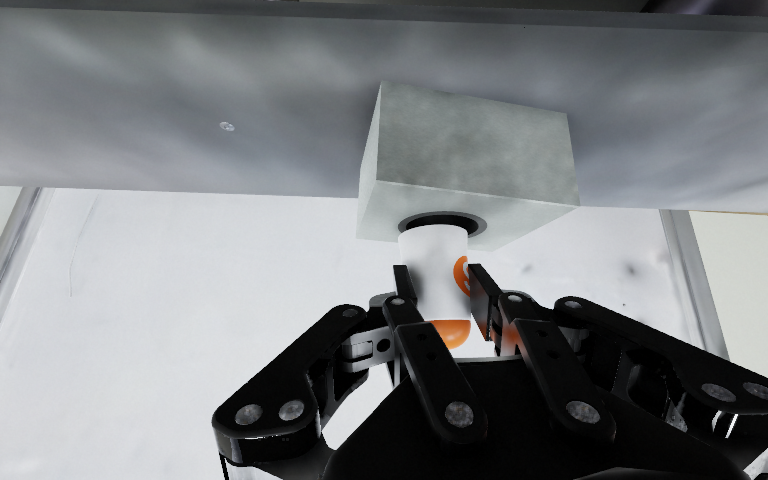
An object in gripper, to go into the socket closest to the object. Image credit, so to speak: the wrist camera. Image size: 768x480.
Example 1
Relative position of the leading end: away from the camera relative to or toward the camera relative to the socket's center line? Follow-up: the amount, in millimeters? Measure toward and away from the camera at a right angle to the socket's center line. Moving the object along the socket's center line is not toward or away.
3.1 mm away
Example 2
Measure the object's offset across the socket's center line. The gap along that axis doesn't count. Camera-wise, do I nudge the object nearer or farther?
nearer
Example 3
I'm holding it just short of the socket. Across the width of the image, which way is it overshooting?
To the left.
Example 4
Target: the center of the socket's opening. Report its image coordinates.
(441, 228)
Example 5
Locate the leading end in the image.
(432, 237)
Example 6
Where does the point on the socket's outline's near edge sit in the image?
(441, 214)
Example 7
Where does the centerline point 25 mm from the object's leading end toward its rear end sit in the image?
(436, 283)
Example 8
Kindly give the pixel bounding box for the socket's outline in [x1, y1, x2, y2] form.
[405, 214, 478, 239]
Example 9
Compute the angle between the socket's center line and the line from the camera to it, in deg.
70.1
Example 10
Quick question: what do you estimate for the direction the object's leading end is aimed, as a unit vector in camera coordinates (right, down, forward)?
[-0.03, -0.95, 0.32]
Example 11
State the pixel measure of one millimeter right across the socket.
1.9
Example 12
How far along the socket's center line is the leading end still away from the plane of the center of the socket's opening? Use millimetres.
3.8 mm
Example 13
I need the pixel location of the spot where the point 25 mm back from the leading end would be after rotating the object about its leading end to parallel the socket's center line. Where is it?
(432, 283)
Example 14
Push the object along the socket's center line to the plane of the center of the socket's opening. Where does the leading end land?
(432, 230)
